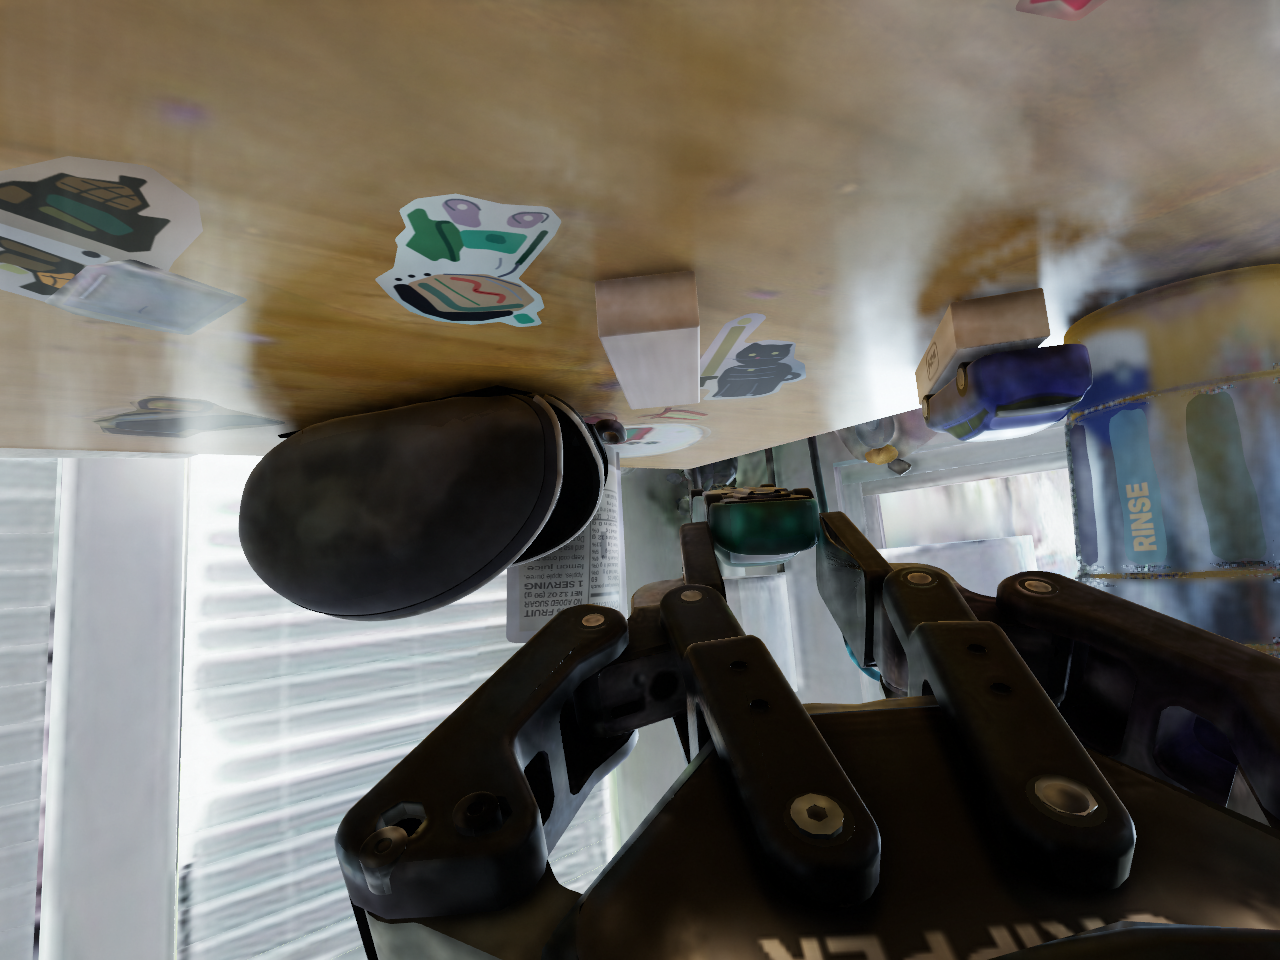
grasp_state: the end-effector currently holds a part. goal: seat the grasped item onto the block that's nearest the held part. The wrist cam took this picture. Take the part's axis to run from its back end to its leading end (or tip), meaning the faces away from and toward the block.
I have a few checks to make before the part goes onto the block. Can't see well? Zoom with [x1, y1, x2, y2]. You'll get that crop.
[540, 180, 1050, 690]
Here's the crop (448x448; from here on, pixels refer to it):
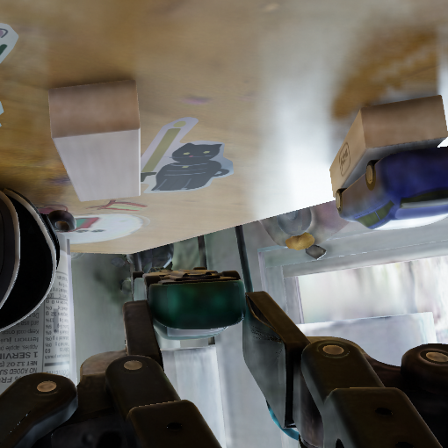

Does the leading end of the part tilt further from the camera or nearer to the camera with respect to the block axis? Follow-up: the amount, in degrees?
8° nearer

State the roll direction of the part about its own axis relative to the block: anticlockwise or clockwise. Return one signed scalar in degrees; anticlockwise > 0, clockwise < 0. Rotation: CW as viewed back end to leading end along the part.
-5

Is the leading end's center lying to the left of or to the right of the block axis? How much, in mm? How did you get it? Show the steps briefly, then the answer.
Leading end at [178, 270], block at [104, 172]
Gap along the axis ≈ 35.2 mm
Pushed straight on, it lands at [168, 164]
Its miss has a component of 64.9 px to the right
Scale that way ≈ 3.03 px/mm
Offset = 64.9 / 3.03 = 21.4 mm
Answer: 21.4 mm right

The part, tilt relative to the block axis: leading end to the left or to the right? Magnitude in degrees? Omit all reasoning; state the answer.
1° right

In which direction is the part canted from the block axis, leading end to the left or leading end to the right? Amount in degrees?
1° right
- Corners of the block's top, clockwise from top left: [49, 137], [141, 128], [141, 196], [78, 202]
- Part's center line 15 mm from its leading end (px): [182, 316]
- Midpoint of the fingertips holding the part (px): [193, 327]
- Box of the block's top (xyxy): [49, 128, 141, 202]
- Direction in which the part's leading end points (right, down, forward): [-0.07, -1.00, -0.01]
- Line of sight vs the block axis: 74°
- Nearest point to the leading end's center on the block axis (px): [112, 276]
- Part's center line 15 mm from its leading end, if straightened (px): [183, 317]
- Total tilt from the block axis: 8°
